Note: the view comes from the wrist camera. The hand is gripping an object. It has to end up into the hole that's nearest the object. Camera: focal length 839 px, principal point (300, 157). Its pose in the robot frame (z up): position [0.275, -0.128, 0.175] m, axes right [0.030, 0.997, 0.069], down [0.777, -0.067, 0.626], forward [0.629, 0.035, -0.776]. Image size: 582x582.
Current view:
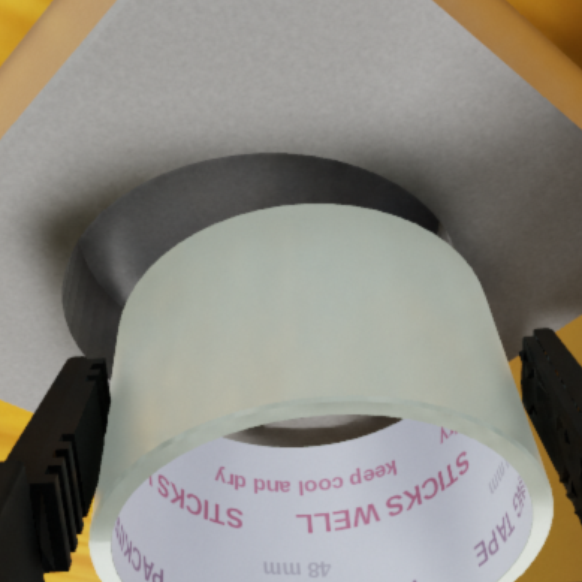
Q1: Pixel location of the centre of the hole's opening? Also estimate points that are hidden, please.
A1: (264, 307)
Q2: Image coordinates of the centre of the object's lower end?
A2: (305, 345)
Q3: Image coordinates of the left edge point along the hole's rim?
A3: (66, 322)
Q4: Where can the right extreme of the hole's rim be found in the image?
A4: (460, 292)
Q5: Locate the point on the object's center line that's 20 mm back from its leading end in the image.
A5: (312, 418)
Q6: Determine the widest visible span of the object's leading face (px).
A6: 370
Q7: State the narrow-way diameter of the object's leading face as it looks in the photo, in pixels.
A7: 252
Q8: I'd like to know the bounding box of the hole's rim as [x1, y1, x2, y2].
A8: [62, 153, 459, 421]
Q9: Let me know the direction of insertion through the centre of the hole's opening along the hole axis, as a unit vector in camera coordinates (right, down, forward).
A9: [-0.07, -0.63, 0.78]
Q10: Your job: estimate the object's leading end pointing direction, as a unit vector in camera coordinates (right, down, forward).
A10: [-0.07, -0.58, 0.81]
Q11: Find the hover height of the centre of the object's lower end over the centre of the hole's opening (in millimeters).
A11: 5
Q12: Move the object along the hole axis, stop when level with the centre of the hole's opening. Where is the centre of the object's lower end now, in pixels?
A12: (303, 328)
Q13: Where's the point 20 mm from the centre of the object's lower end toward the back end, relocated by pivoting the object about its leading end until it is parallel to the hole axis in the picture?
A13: (312, 421)
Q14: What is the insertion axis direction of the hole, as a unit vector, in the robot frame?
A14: [0.00, 0.00, -1.00]
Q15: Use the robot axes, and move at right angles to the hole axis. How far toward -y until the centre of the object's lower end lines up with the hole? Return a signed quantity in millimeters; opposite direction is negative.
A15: 9
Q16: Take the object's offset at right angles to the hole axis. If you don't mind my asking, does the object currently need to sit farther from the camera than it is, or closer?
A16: closer
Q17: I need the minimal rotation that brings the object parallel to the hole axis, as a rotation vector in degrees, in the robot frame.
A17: [0, 3, 0]
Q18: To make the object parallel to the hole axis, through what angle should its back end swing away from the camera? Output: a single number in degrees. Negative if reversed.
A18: 3
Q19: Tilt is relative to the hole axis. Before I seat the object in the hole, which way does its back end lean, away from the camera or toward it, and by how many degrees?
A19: Toward the camera, by 3 degrees.
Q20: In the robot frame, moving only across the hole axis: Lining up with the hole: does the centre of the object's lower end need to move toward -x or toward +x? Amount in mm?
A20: 9 mm -x
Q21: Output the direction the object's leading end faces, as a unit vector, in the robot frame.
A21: [0.05, 0.00, -1.00]
